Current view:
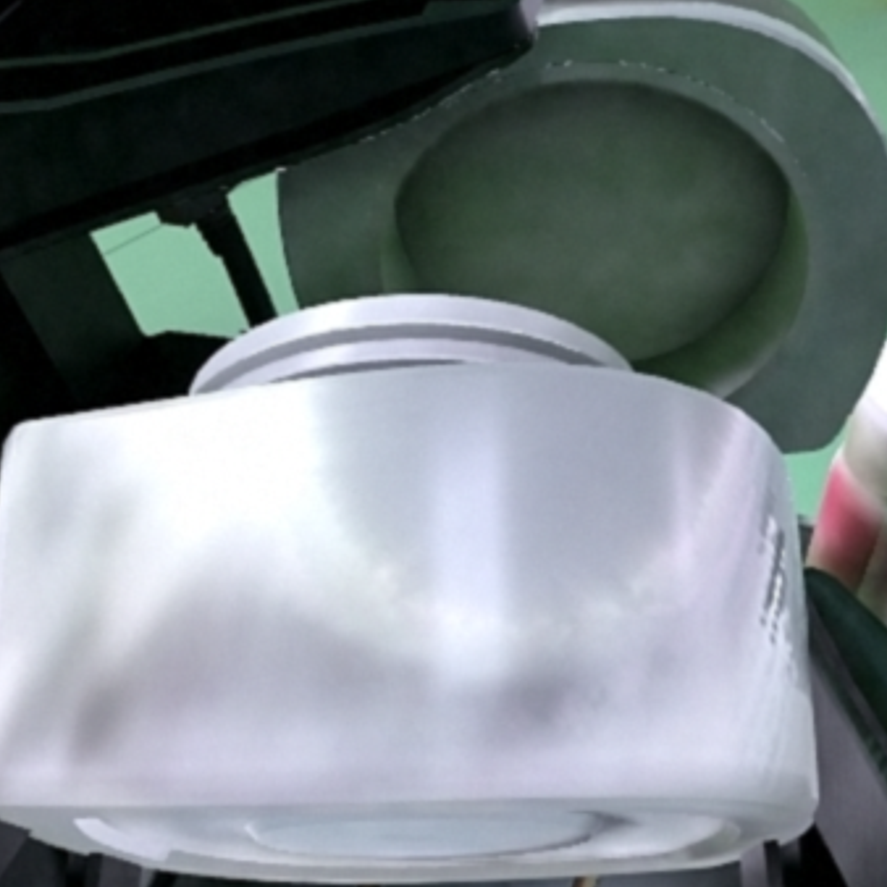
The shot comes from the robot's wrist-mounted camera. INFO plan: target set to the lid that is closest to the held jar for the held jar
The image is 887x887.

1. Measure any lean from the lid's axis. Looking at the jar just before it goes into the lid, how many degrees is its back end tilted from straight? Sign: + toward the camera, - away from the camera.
-20°

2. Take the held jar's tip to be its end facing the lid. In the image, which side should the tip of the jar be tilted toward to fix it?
Right

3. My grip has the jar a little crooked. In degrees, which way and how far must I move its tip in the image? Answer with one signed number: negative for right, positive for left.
-5°

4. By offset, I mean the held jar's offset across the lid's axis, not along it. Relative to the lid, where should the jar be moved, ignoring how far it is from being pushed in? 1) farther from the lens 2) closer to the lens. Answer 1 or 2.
2

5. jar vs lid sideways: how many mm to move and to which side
14.2 mm, right

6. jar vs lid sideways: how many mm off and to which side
14.2 mm, left
